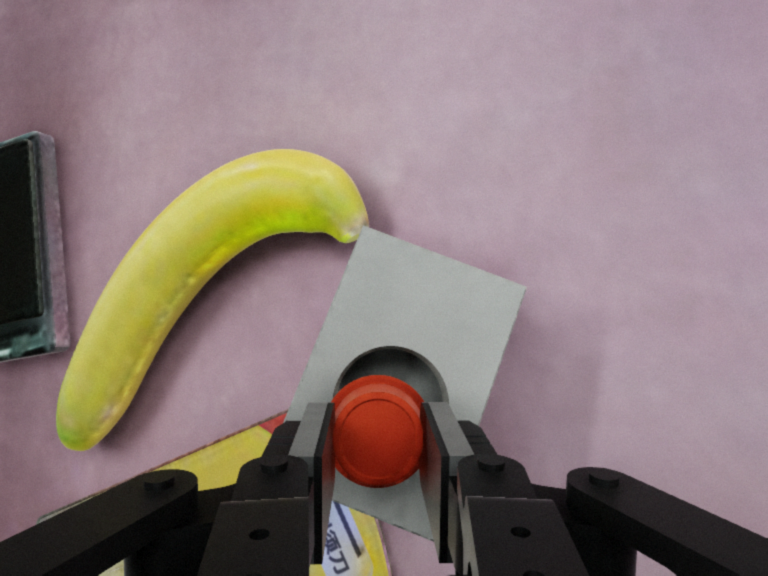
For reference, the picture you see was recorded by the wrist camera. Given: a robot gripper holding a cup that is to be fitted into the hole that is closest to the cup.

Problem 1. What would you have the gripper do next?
Move the cup 3.8 mm right and 6.9 mm up in the image. Then slide it straight in.
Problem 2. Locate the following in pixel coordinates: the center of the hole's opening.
(390, 404)
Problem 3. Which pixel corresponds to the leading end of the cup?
(377, 430)
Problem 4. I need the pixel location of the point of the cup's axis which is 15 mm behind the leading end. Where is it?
(377, 434)
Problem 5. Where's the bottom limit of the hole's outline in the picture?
(390, 465)
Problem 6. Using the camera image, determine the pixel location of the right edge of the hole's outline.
(449, 404)
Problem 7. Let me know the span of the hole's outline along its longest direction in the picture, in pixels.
120
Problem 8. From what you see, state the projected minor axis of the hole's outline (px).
116
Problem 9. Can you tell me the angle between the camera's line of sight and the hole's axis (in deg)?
3
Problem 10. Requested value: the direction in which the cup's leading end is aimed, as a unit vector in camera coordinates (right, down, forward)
[-0.02, 0.19, 0.98]
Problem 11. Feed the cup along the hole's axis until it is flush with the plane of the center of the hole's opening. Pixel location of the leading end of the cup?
(377, 428)
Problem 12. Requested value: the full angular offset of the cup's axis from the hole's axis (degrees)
2
